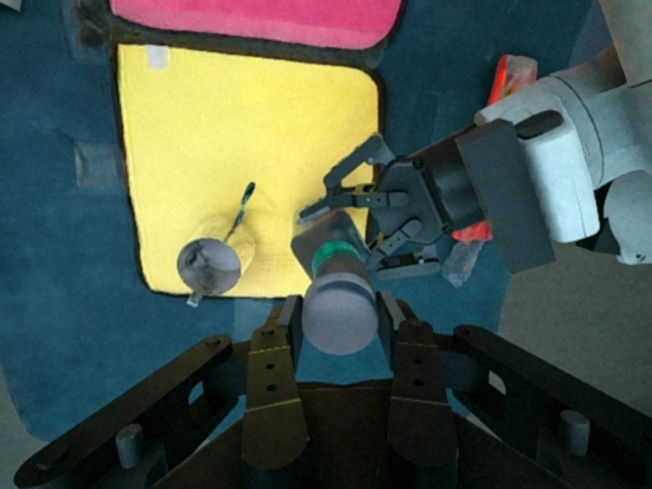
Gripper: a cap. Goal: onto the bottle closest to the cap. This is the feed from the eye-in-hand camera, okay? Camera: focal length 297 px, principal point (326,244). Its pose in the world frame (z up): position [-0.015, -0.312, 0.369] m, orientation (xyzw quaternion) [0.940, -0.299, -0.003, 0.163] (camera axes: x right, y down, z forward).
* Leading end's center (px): (339,303)
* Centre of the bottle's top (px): (348,297)
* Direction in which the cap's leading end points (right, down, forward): [0.02, -0.33, 0.94]
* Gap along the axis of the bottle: 14.3 mm
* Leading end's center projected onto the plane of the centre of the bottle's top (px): (335,291)
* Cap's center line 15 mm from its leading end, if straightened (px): (343,317)
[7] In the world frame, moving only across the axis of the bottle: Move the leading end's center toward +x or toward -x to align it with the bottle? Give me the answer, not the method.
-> +x
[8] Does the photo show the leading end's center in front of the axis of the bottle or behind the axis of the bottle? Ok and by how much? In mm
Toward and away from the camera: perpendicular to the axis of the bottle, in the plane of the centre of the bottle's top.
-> In front, 6.3 mm
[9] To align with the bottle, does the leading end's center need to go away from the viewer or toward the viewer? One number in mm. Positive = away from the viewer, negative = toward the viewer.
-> 6.3
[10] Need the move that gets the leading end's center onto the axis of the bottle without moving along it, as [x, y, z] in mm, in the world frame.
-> [4.0, -7.9, 0.0]
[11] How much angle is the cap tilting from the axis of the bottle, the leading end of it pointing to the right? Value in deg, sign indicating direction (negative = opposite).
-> 6
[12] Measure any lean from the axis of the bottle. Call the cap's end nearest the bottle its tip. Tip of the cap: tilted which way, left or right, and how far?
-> 6° to the right
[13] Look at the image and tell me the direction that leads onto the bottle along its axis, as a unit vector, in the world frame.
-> [0.00, 0.00, -1.00]
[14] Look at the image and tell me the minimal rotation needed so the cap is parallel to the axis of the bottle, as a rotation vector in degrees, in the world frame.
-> [3, 6, 0]
